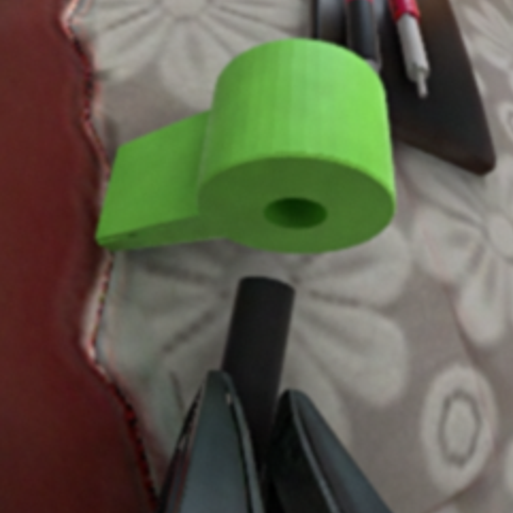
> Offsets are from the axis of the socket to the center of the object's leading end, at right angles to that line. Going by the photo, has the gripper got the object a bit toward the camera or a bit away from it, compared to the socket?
A bit away from the camera, 5 mm.
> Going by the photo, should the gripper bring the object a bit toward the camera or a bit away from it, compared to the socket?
A bit toward the camera, 5 mm.
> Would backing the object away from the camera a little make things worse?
Yes
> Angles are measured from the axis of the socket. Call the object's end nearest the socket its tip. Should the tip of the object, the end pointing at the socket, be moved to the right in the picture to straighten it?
No
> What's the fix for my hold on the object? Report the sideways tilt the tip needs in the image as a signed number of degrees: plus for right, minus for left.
-7°
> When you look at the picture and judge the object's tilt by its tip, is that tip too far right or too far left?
The tip is too far right.
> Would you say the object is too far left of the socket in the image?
Yes
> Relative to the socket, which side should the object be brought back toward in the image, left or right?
Right
